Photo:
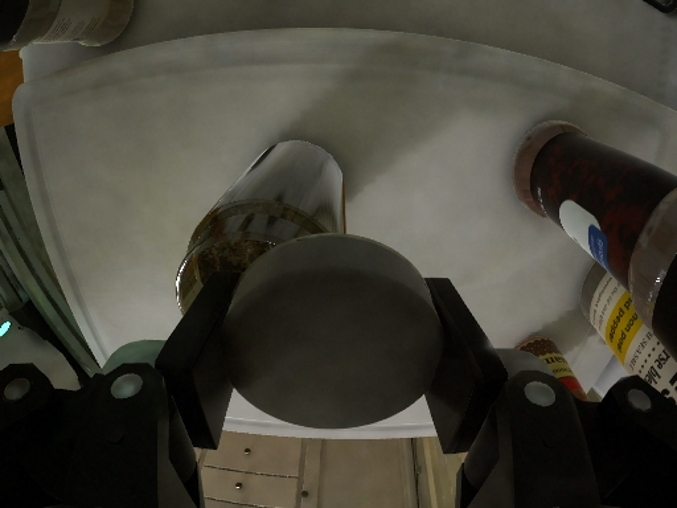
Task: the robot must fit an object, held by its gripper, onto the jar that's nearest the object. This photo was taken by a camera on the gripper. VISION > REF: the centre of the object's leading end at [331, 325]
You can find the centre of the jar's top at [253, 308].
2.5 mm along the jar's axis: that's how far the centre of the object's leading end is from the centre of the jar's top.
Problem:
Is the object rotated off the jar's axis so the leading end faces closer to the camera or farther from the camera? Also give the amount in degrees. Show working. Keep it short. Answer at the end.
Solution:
If it were straight, the object would be seen about 42° from end-on
It's seen about 40° from end-on
Its back end leans 42 - 40 = 2° closer to the camera, so its leading end points farther from the camera
Final answer: 2° farther
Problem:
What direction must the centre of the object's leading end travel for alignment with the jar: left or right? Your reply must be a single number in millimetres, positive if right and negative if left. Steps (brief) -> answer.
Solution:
Leading end at [331, 325], jar at [253, 308]
Gap along the axis ≈ 2.5 mm
Pushed straight on, it lands at [332, 317]
Its miss has a component of 79.3 px right
Scale that way ≈ 4.38 px/mm
Offset = 79.3 / 4.38 = 18.1 mm
Final answer: -18.1
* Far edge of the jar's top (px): [249, 363]
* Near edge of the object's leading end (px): [356, 233]
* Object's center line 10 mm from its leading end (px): [332, 356]
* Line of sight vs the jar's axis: 41°
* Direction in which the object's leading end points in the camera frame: [-0.02, -0.47, 0.88]
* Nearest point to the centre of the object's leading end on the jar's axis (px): [251, 315]
